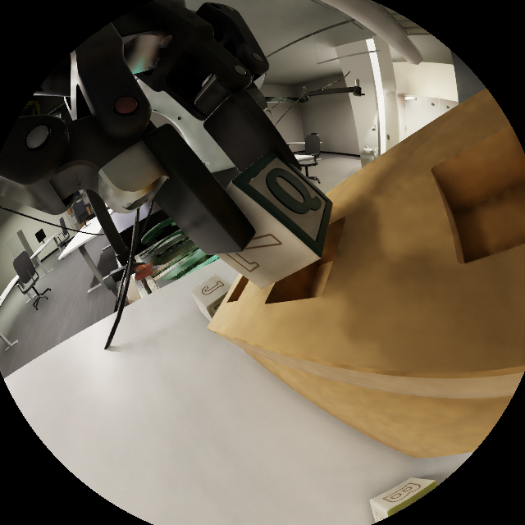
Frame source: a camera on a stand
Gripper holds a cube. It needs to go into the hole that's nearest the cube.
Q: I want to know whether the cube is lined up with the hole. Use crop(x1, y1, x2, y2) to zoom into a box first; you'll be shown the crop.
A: crop(170, 120, 380, 330)
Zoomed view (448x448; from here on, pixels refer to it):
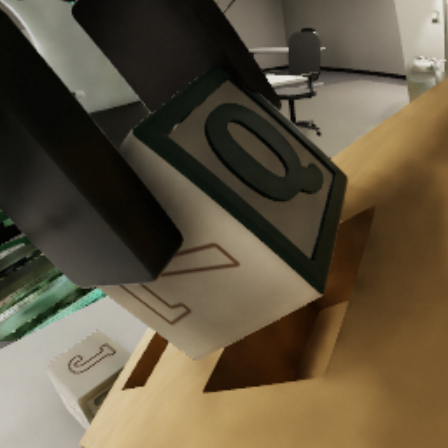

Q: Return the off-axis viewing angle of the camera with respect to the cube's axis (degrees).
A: 71.2

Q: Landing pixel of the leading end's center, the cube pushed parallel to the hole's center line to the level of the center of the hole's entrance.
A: (298, 288)

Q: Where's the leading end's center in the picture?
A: (276, 269)

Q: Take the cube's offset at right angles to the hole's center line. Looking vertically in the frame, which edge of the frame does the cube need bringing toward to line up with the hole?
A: The bottom edge

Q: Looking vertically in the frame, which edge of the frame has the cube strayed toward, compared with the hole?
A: The top edge

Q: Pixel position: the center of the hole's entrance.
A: (286, 304)

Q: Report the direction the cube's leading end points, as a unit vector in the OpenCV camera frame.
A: [0.77, 0.60, 0.23]

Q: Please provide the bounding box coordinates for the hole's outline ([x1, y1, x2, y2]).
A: [200, 202, 377, 394]

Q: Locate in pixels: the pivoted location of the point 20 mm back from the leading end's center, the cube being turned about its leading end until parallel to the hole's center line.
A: (182, 194)

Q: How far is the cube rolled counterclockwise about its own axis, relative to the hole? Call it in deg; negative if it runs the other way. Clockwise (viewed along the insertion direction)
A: 10.7

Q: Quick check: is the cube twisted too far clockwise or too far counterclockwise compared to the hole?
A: counterclockwise

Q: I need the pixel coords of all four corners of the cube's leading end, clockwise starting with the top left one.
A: (247, 254), (351, 176), (327, 297), (196, 365)

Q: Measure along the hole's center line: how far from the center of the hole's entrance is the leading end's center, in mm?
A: 5.4 mm

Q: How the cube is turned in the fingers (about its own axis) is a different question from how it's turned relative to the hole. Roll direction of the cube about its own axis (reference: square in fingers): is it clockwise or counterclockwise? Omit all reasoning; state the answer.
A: Counterclockwise
